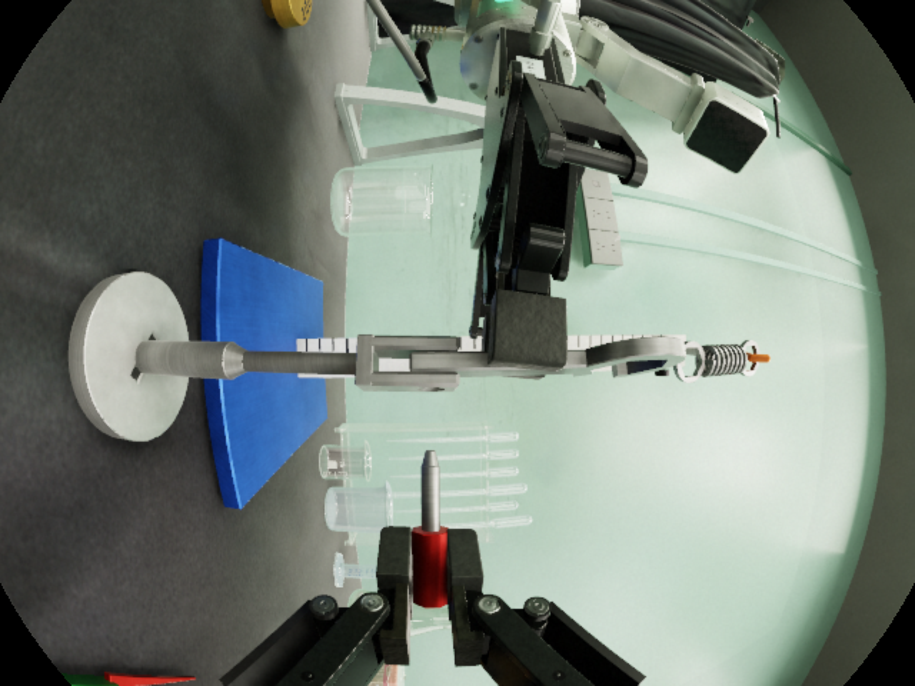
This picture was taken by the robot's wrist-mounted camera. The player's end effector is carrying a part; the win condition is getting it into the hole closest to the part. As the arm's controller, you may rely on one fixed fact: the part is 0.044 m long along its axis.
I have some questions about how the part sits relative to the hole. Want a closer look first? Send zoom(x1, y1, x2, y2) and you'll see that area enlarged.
zoom(300, 300, 550, 550)
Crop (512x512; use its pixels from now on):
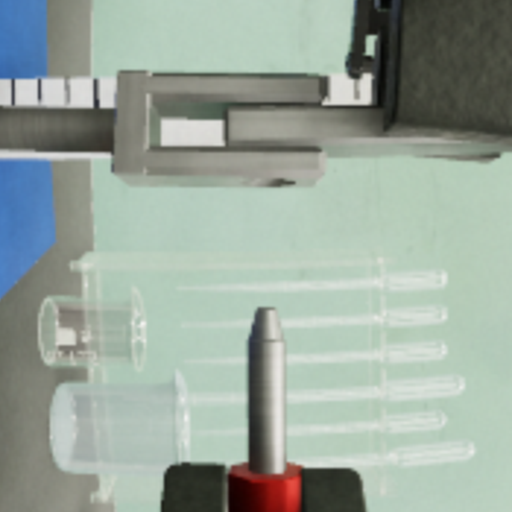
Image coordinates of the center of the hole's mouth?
(268, 182)
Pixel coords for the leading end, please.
(266, 307)
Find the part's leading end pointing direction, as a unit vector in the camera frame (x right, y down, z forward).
[0.00, -0.97, 0.25]
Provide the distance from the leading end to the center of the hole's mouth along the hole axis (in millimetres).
16 mm
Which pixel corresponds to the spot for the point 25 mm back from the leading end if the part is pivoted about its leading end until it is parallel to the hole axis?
(268, 493)
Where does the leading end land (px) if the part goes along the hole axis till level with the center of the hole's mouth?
(266, 185)
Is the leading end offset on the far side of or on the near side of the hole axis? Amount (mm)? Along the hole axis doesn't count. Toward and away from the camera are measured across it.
Can't tell exactly from this view: somewhere between 2 mm to the near side and 9 mm to the far side. A closer look or another angle would help.
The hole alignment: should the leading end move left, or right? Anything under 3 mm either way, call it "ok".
ok
